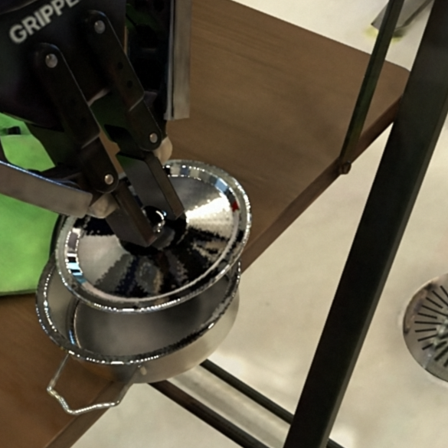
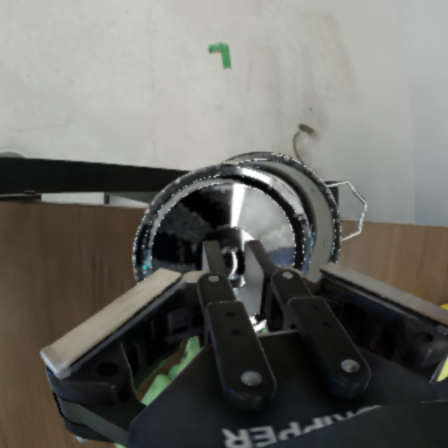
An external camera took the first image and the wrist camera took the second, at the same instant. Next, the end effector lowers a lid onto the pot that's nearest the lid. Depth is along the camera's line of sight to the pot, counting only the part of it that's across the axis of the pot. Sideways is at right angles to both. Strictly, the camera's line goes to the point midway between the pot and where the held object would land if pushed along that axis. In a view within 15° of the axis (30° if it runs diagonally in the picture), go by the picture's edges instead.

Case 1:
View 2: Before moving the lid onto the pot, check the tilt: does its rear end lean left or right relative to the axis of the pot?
Right

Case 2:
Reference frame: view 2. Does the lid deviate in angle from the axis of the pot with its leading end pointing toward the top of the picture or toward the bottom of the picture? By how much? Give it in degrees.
3.2 degrees up

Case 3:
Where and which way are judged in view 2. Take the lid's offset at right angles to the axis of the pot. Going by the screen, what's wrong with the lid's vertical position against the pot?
It's low

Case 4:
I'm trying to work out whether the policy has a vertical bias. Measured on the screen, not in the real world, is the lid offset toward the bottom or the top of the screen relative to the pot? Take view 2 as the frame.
Bottom
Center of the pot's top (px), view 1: [139, 275]
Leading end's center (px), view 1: [155, 233]
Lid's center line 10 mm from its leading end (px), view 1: [148, 220]
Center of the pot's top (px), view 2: [263, 241]
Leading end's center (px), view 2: [226, 257]
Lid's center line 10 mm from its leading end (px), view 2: [230, 262]
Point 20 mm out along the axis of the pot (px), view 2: [273, 249]
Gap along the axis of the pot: 5.2 mm
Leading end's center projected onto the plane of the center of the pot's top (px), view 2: [224, 255]
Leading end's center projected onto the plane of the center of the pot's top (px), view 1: [158, 240]
